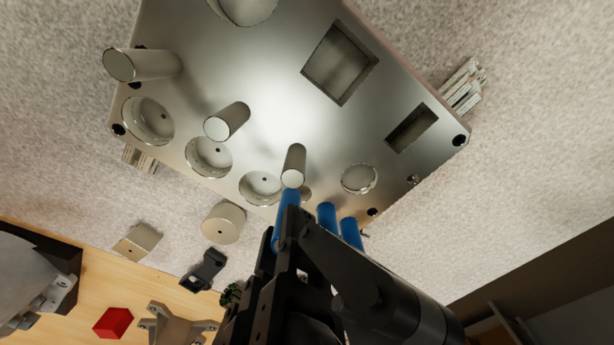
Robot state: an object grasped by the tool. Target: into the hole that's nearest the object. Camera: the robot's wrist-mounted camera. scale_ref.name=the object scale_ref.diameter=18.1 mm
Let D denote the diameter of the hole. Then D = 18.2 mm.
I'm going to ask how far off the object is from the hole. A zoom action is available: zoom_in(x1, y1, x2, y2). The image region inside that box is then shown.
zoom_in(260, 140, 360, 240)
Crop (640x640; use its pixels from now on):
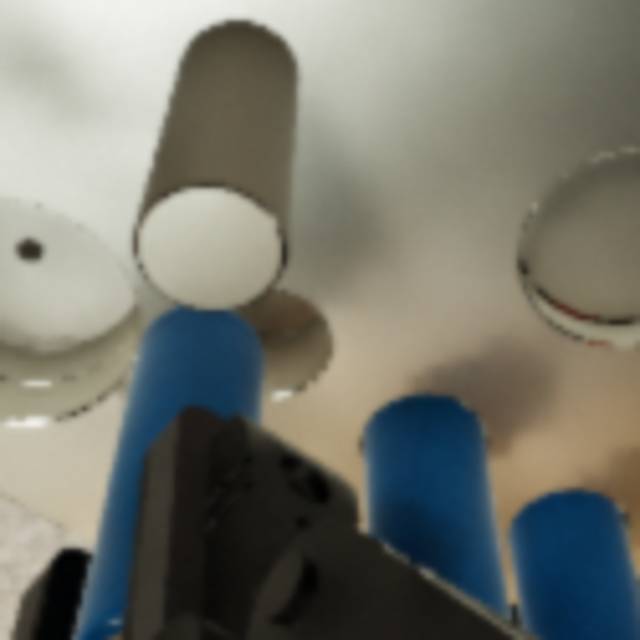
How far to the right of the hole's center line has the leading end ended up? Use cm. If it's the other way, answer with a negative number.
-0.9
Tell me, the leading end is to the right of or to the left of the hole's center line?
Left
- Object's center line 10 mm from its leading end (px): x=196, y=393
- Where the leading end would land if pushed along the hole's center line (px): x=203, y=343
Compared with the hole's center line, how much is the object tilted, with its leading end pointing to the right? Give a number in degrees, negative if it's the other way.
-1
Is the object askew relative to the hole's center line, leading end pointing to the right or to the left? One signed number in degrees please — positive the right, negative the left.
-1
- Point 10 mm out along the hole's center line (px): x=263, y=386
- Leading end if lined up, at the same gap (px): x=265, y=357
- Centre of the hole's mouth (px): x=266, y=344
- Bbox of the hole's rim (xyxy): [203, 291, 330, 395]
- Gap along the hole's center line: 0.3 cm
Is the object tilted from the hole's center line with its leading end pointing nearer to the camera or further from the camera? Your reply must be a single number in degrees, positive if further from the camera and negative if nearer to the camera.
+6
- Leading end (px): x=201, y=356
